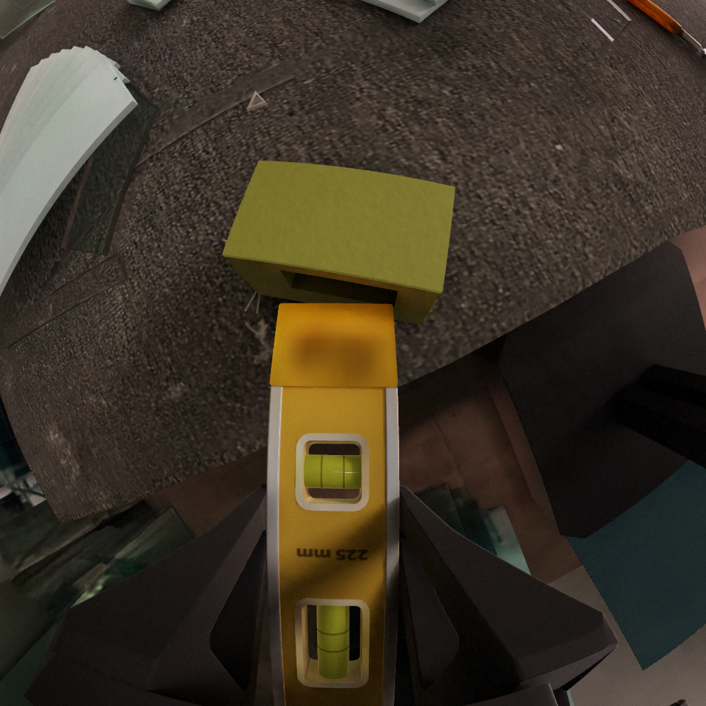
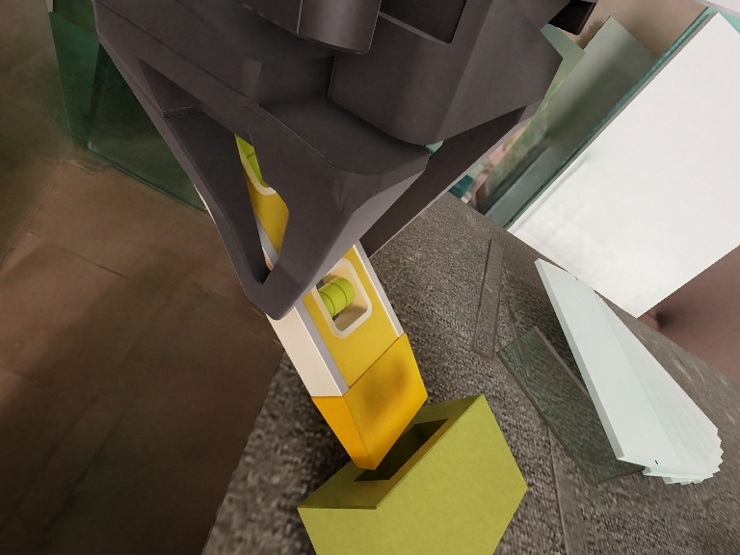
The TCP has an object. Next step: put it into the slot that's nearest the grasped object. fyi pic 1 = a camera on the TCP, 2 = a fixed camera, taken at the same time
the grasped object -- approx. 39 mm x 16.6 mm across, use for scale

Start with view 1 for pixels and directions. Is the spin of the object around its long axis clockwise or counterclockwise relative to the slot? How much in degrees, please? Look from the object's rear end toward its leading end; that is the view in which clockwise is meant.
Clockwise, 3°
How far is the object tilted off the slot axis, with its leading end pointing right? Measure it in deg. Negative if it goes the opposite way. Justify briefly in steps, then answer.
Leading end at [336, 307]
50 mm back along its center line: [333, 454]
If it were straight, that would be at [304, 449]
The difference has a component of 28.1 px right
At about 3.08 px/mm, that's 28.1 / 3.08 = 9.1 mm
Its rear end leans asin(9.1 / 50) = 10° that way, so its leading end points left
Final answer: -10
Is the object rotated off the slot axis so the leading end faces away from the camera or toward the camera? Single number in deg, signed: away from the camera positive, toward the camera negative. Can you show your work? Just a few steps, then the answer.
If it were straight, the object would be seen about 75° from end-on
It's seen about 65° from end-on
Its rear end leans 75 - 65 = 10° toward the camera, so its leading end points away from the camera
Final answer: 10
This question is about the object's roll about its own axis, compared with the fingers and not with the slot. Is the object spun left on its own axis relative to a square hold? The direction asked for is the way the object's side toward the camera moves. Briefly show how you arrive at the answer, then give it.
Across its leading end, its midline runs from [281, 307] to [391, 308]
Square in the fingers, that would run from [280, 306] to [391, 309]
So it's rolled about 2° left
Final answer: Yes
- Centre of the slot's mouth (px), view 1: [340, 289]
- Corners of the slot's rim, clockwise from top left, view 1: [280, 270], [398, 291], [394, 307], [291, 288]
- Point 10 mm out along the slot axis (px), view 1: [333, 315]
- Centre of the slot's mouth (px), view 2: [404, 448]
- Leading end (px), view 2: [395, 430]
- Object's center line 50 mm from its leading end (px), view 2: [335, 314]
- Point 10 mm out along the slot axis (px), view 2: [392, 422]
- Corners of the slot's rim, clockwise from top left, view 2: [353, 481], [415, 424], [449, 418], [389, 479]
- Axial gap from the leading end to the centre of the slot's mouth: 7.1 mm
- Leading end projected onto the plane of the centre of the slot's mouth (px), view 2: [403, 448]
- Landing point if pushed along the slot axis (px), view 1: [340, 289]
